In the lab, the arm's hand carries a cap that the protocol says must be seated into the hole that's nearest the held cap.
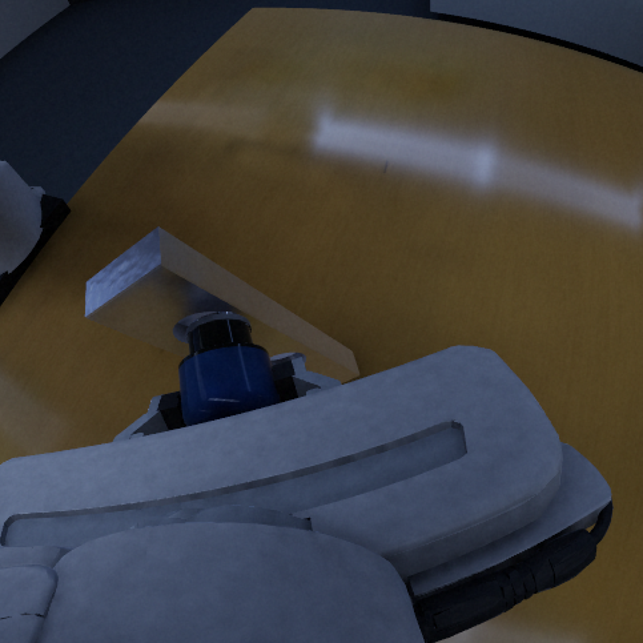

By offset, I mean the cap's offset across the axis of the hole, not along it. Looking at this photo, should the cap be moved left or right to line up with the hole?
It should be moved left.
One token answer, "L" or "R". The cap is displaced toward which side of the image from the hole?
R
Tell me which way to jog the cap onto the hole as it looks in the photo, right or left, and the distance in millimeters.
Left, 7 millimeters
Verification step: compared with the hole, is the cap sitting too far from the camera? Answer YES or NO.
NO
